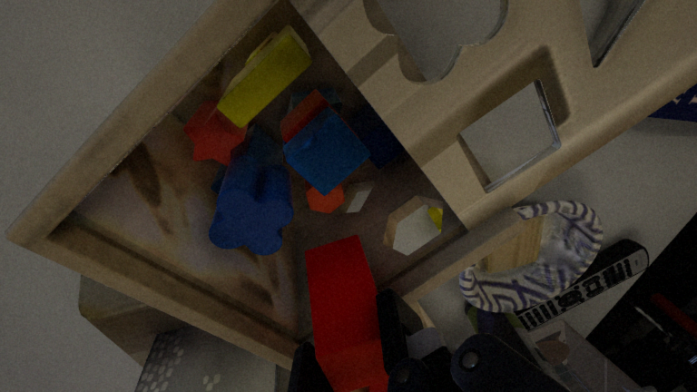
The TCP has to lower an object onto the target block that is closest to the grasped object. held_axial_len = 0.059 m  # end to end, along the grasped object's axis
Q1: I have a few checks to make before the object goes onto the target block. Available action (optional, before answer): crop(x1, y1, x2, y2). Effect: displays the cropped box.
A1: crop(130, 52, 470, 392)
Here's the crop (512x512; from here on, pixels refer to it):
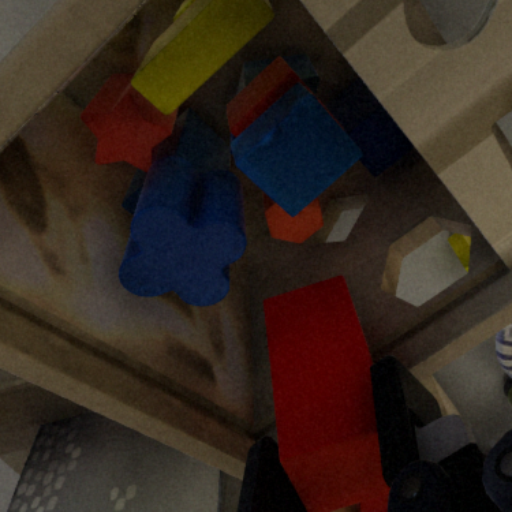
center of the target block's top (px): (294, 219)
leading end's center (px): (313, 315)
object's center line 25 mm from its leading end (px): (324, 370)
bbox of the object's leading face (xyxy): [261, 272, 359, 354]
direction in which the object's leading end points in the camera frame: [-0.18, -0.52, 0.84]
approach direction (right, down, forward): [-0.17, -0.53, 0.83]
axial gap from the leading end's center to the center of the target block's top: 52.0 mm
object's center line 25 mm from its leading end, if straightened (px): (324, 371)
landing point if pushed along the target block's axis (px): (297, 234)
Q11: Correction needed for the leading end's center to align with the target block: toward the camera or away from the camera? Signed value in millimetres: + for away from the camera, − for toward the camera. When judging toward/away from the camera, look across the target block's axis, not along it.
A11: -7.9
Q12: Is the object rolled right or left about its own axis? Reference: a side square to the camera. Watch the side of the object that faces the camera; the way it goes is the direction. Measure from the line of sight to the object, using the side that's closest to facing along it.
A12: left
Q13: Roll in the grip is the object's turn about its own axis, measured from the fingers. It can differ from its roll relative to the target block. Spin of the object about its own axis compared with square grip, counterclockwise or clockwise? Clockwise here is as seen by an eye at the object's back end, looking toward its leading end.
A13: clockwise
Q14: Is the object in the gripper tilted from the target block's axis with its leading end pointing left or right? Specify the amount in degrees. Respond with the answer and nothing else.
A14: left, 1°
